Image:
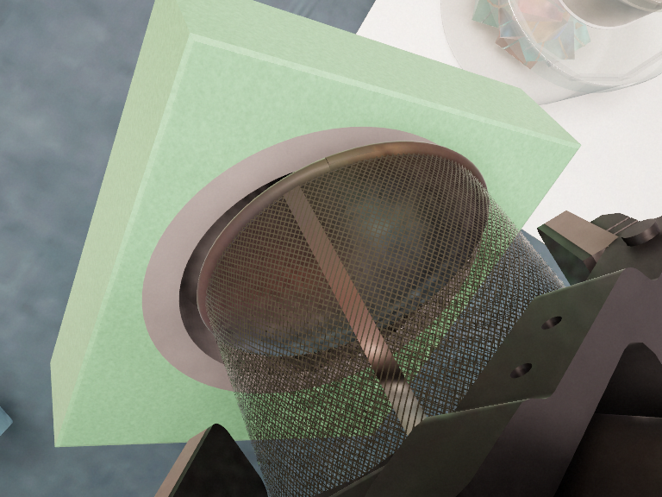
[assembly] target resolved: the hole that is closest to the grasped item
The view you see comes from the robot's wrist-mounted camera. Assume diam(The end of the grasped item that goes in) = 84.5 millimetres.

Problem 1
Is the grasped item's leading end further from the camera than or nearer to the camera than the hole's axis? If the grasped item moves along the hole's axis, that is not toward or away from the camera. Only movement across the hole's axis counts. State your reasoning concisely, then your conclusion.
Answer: Leading end at (347, 258), hole at (323, 280)
Gap along the axis ≈ 10.3 mm
Pushed straight in, it lands at (334, 234)
Its miss has a component of 35.7 px nearer to the camera
Scale that way ≈ 2.32 px/mm
Offset = 35.7 / 2.32 = 15.4 mm
So: nearer
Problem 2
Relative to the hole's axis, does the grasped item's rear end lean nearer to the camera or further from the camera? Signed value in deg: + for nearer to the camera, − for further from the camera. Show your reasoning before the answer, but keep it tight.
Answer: If it were straight, the grasped item would be seen about 48° from end-on
It's seen about 57° from end-on
Its rear end leans 57 - 48 = 9° further from the camera, so its leading end points nearer to the camera
So: -9
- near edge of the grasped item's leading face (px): (304, 163)
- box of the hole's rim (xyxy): [178, 160, 453, 374]
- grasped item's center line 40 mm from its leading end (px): (409, 382)
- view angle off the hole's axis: 49°
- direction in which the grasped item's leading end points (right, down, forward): [-0.36, -0.74, 0.57]
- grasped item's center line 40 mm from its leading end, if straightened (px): (405, 370)
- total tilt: 9°
